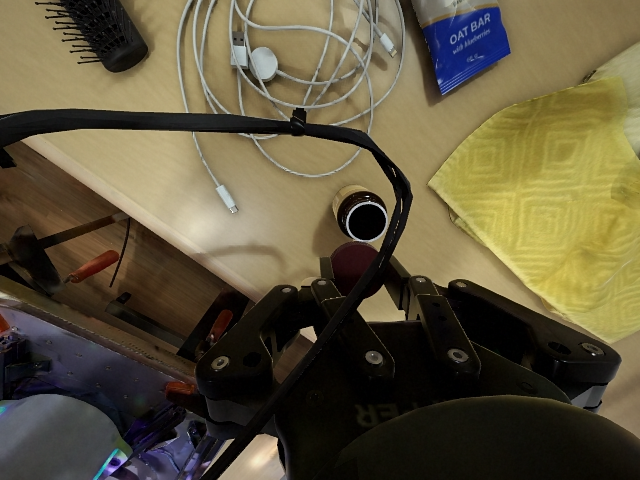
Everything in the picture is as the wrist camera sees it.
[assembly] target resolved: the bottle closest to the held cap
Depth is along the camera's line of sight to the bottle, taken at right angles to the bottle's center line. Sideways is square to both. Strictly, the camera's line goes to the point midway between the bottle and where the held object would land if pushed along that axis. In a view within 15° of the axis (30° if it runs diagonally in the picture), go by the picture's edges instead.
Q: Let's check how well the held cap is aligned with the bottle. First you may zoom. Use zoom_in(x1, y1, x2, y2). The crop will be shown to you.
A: zoom_in(250, 190, 400, 340)
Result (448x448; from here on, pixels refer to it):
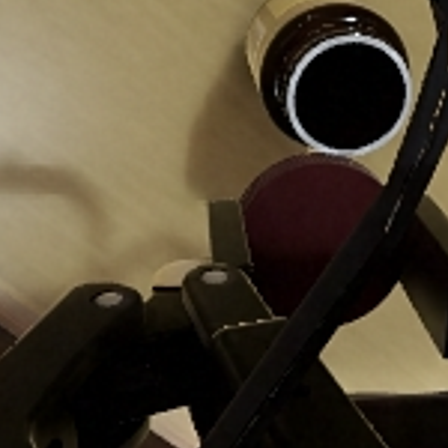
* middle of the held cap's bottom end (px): (314, 234)
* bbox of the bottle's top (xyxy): [287, 35, 412, 156]
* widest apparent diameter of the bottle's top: 129 px
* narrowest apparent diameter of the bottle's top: 118 px
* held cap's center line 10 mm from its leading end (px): (322, 248)
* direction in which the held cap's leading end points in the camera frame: [-0.03, -0.21, 0.98]
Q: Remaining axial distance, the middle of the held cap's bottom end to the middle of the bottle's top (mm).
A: Hard to tell from this far: probably 25 to 46 mm. A closer look would settle it.
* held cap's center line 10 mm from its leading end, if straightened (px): (321, 253)
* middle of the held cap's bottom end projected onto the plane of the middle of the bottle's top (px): (295, 182)
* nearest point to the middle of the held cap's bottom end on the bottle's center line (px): (380, 135)
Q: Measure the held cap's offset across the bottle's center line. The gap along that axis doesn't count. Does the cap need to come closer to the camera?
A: Yes.
